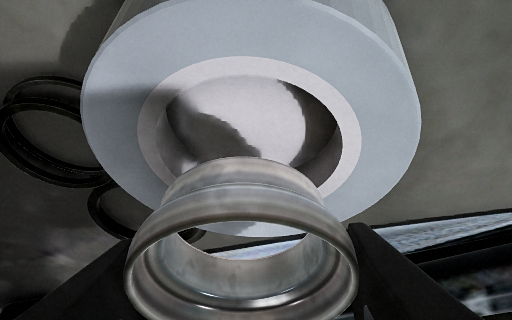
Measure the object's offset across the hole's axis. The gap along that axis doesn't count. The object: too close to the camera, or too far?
Too far
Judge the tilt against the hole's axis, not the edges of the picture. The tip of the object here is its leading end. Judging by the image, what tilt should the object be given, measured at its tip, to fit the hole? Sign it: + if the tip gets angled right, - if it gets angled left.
4°
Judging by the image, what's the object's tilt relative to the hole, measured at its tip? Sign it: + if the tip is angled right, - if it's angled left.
-4°
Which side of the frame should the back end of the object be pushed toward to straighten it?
Left
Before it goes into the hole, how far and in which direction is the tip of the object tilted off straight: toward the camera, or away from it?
6° away from the camera
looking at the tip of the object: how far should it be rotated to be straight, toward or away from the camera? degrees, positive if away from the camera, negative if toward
-6°
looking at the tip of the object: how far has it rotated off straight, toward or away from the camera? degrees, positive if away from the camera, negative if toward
+6°
